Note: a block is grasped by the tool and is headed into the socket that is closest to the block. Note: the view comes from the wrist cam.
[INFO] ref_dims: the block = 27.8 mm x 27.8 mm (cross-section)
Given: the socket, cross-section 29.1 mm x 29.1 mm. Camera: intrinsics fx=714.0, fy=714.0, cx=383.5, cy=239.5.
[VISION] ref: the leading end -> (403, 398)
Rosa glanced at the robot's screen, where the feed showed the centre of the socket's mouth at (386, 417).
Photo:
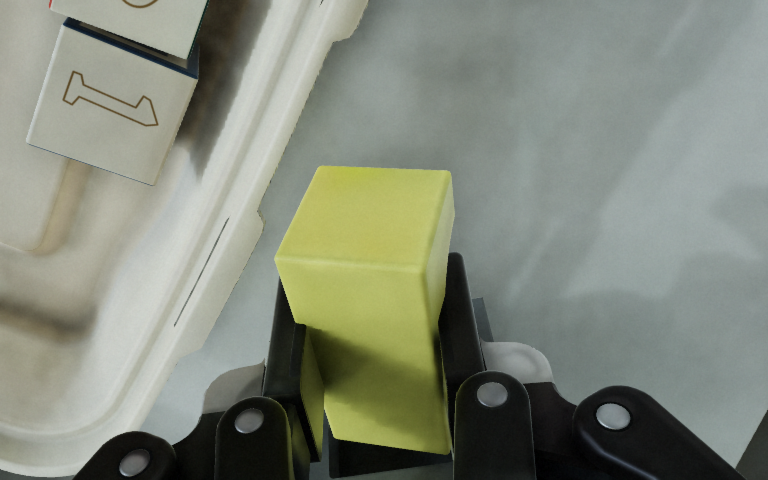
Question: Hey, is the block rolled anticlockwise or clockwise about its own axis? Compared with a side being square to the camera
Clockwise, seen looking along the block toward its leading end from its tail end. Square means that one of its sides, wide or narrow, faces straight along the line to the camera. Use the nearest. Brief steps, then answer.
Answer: Across its leading end, its midline runs from (348, 391) to (459, 405)
Square to the camera, that would run from (347, 409) to (459, 386)
So it's rolled about 22° clockwise
So: Clockwise

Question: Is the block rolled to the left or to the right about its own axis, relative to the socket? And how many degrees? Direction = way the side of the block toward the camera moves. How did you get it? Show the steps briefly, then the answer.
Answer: Across its leading end, its midline runs from (348, 391) to (459, 405)
Matched to the socket, that would run from (346, 406) to (459, 389)
So it's rolled about 18° to the left
So: 18° left

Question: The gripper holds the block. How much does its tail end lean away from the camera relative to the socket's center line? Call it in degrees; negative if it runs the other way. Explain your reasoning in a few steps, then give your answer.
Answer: Leading end at (403, 398)
50 mm back along its center line: (373, 251)
If it were straight, that would be at (374, 247)
The difference has a component of 3.0 px nearer to the camera
At about 3.39 px/mm, that's 3.0 / 3.39 = 0.9 mm
Its tail end leans asin(0.9 / 50) = 1° that way, so its leading end points further from the camera
So: -1

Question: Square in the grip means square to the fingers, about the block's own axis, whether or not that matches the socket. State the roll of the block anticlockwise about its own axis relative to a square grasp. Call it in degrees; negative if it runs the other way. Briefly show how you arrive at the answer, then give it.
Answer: Across its leading end, its midline runs from (348, 391) to (459, 405)
Square in the fingers, that would run from (346, 404) to (460, 391)
So it's rolled about 16° clockwise
So: -16

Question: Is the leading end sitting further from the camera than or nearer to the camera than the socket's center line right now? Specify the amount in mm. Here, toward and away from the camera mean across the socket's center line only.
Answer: 1.8 mm further

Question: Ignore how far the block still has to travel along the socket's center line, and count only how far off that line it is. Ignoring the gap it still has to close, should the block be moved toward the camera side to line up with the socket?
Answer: Yes
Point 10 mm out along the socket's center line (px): (381, 392)
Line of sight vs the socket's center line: 35°
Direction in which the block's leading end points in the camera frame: [0.13, 0.73, 0.67]
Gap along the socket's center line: 3.6 mm
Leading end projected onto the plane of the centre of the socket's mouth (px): (404, 406)
